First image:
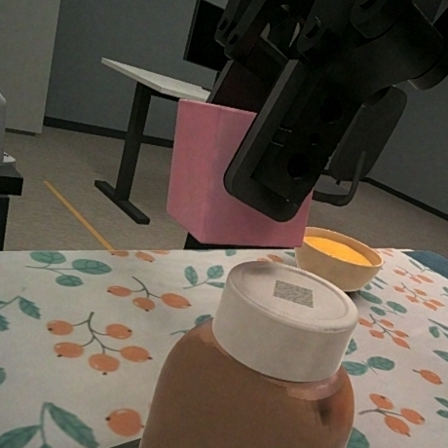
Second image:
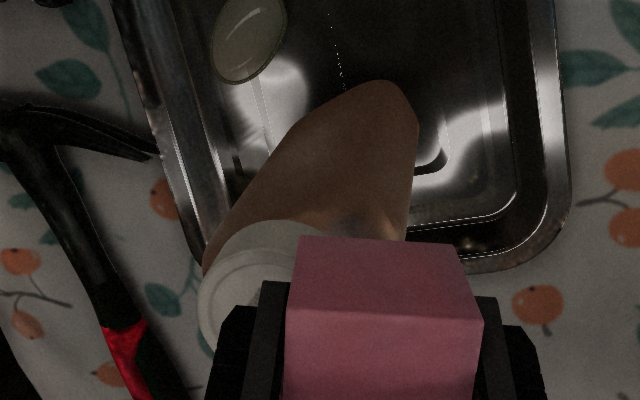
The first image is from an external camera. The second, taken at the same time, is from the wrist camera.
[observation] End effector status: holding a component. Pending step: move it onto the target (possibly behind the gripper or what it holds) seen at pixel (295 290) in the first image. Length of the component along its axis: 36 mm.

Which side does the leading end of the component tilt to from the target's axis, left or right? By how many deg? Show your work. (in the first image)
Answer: Leading end at (231, 229)
30 mm back along its center line: (246, 133)
If it were straight, that would be at (258, 137)
The difference has a component of 14.0 px left
At about 3.38 px/mm, that's 14.0 / 3.38 = 4.1 mm
Its tail end leans asin(4.1 / 30) = 8° that way, so its leading end points right
Answer: right, 8°

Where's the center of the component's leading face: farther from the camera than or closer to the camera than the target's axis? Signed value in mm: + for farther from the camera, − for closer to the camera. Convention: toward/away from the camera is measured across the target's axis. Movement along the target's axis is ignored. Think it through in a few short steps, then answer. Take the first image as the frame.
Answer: The first image: leading end at (231, 229), target at (295, 290)
The second image: leading end at (371, 303), target at (270, 321)
Let g be the gap along the axis, d the offset away from the first image's camera, and s the offset to the right in the first image
s ≈ -24.6 mm
In the first image it looks 10.9 mm out along the axis: 0.93 g + 0.37 d + 0.03 s = 10.9
In the second image it looks 20.2 mm across the axis (right is positive): 0.98 d - 0.21 s = 20.2
Solving: g = 6.4 mm, d = 15.3 mm
Answer: 15.3

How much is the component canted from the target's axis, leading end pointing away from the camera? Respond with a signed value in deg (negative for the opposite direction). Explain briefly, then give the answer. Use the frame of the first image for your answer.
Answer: Leading end at (231, 229)
30 mm back along its center line: (246, 133)
If it were straight, that would be at (258, 137)
The difference has a component of 1.0 px farther from the camera
At about 0.5 px/mm, that's 1.0 / 0.5 = 2.0 mm
Its tail end leans asin(2.0 / 30) = 4° that way, so its leading end points closer to the camera
Answer: -4
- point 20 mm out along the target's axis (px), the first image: (318, 228)
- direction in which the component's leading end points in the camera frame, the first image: [-0.19, 0.94, 0.28]
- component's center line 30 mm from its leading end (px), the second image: (377, 375)
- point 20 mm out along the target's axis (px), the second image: (249, 368)
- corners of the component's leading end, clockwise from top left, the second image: (299, 233), (454, 242), (439, 368), (294, 360)
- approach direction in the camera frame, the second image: [0.17, -0.38, 0.91]
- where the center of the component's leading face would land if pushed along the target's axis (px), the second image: (374, 289)
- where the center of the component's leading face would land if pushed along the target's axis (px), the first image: (225, 248)
